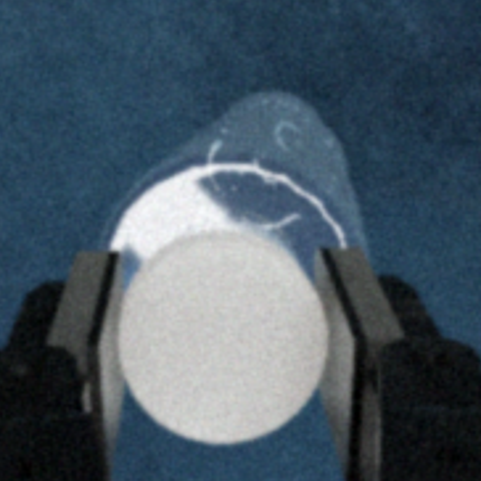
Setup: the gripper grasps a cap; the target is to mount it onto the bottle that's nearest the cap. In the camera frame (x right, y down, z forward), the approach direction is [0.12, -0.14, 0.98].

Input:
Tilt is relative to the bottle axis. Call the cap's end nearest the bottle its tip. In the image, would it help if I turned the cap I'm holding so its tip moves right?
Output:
Yes
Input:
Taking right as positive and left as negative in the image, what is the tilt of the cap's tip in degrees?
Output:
-5°
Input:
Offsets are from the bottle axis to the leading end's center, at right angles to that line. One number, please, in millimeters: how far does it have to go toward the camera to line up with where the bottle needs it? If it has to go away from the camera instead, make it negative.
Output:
-5.0 mm
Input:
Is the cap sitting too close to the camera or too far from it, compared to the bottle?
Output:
Too close
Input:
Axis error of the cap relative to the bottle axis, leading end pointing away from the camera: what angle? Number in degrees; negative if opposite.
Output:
10
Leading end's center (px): (219, 328)
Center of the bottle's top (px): (227, 302)
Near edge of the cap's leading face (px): (251, 233)
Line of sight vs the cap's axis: 9°
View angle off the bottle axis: 16°
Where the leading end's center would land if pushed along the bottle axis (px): (237, 279)
